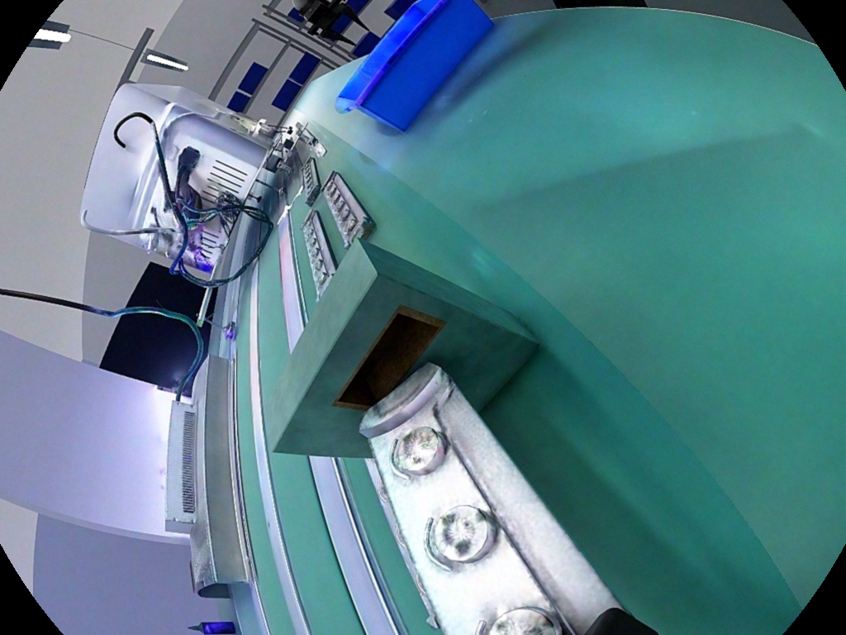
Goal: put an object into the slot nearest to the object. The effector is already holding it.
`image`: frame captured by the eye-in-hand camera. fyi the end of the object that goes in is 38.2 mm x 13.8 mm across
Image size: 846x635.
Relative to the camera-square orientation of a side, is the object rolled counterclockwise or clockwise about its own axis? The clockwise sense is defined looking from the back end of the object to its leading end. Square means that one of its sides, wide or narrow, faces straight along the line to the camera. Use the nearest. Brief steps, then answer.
Across its leading end, its midline runs from [366, 427] to [442, 367]
Square to the camera, that would run from [358, 419] to [447, 376]
So it's rolled about 17° counterclockwise
Answer: Counterclockwise

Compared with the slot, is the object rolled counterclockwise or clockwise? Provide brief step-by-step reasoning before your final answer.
Across its leading end, its midline runs from [366, 427] to [442, 367]
Matched to the slot, that would run from [380, 433] to [428, 358]
So it's rolled about 23° clockwise
Answer: Clockwise

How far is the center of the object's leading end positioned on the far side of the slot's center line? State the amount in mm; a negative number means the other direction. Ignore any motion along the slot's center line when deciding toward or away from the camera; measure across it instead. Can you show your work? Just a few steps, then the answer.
Leading end at [403, 398], slot at [386, 366]
Gap along the axis ≈ 5.5 mm
Pushed straight in, it lands at [398, 387]
Its miss has a component of 24.6 px away from the camera
Scale that way ≈ 1.65 px/mm
Offset = 24.6 / 1.65 = 14.9 mm
Answer: 14.9

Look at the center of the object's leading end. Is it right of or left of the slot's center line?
Right

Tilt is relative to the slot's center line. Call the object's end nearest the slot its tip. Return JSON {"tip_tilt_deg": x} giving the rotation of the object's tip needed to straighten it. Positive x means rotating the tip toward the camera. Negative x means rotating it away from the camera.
{"tip_tilt_deg": 13}

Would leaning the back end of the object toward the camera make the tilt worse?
Yes

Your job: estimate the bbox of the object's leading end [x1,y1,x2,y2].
[360, 362, 449, 435]

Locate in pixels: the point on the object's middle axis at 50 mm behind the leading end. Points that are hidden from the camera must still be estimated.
[458, 503]

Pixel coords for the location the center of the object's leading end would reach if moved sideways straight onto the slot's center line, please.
[391, 377]

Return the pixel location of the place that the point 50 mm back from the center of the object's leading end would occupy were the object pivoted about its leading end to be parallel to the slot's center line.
[462, 515]

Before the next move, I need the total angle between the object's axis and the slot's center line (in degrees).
13 degrees

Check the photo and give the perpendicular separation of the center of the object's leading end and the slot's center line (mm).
15.0 mm
